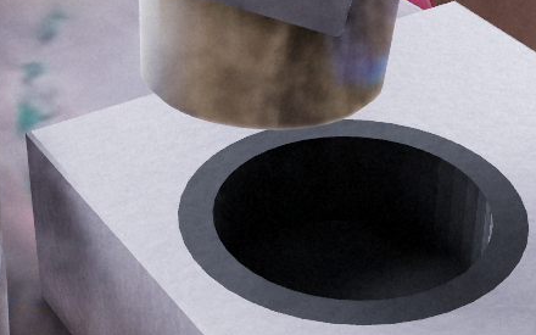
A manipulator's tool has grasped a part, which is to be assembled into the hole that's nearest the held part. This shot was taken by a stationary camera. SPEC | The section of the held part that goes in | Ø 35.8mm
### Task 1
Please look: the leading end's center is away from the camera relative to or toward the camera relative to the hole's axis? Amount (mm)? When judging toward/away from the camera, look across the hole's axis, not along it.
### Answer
Away, 6.6 mm

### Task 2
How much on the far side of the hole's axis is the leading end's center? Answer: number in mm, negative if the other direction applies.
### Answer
6.6

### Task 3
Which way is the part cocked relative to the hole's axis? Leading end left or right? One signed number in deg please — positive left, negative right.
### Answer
3

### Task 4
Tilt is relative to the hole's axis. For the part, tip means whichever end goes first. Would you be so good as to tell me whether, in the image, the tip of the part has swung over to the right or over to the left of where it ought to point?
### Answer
It has swung 3° over to the left.

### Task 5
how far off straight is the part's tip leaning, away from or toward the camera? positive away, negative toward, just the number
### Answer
-9°

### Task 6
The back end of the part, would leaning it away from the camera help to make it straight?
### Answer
No
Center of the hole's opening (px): (351, 211)
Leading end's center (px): (260, 87)
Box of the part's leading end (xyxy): [143, 46, 376, 134]
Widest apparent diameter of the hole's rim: 279 px
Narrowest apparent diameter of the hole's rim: 163 px
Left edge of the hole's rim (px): (212, 207)
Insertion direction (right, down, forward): [0.02, 0.84, 0.54]

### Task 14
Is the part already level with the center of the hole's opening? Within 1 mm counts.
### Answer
No
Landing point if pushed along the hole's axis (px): (260, 183)
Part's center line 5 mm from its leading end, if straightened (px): (260, 56)
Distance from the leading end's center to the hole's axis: 14.9 mm
